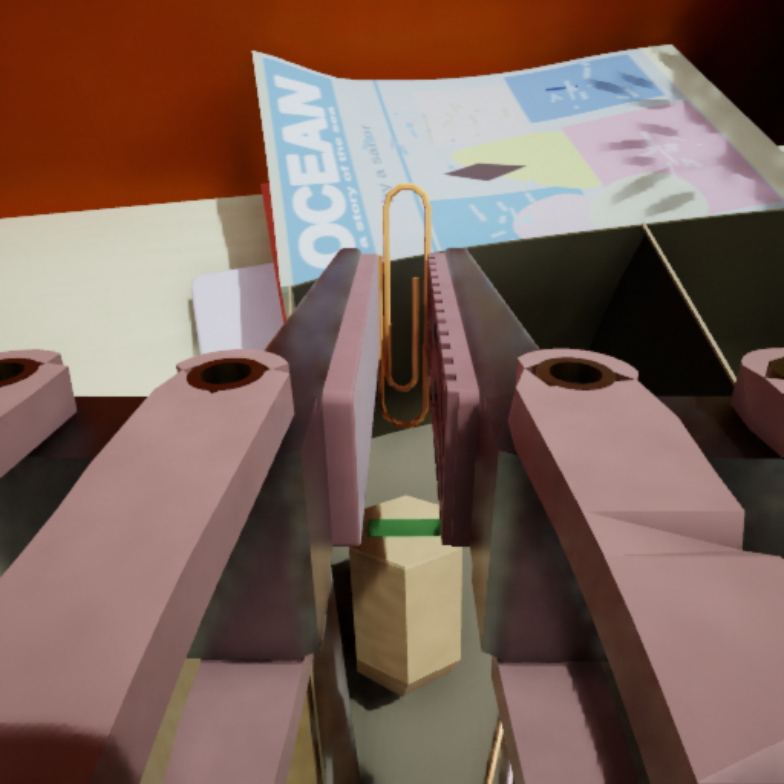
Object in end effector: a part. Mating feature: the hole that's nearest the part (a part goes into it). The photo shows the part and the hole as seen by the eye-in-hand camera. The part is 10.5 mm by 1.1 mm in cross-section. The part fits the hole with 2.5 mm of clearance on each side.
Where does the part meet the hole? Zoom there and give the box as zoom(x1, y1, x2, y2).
zoom(200, 200, 630, 630)
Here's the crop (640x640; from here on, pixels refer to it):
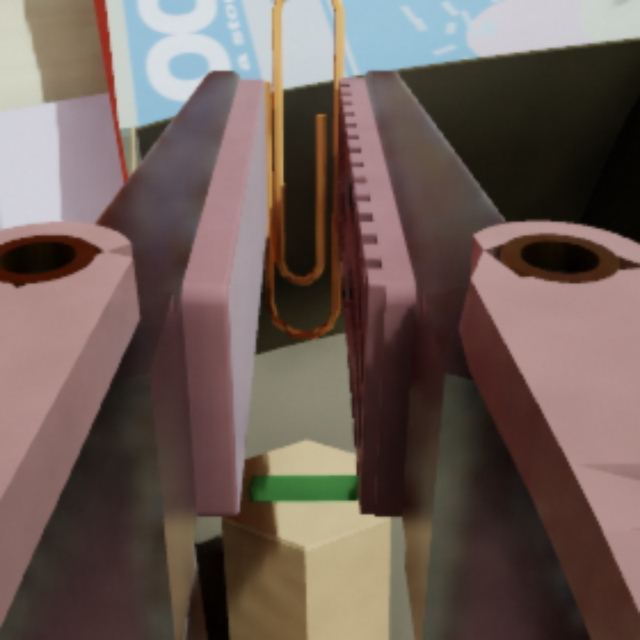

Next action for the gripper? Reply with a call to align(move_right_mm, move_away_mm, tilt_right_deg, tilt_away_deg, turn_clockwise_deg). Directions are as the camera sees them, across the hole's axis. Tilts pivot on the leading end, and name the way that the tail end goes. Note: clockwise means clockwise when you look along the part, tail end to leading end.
align(-0.2, -3.2, -1, -1, -11)

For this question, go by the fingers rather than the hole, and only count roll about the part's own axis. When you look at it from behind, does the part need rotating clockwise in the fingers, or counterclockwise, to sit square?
counterclockwise
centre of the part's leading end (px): (302, 338)
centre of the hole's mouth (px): (306, 488)
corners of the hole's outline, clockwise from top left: (253, 476), (359, 475), (361, 500), (250, 501)
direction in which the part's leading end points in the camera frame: [0.01, 0.94, 0.34]
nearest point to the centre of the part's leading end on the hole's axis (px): (302, 348)
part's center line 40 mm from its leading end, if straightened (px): (294, 37)
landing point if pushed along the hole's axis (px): (306, 475)
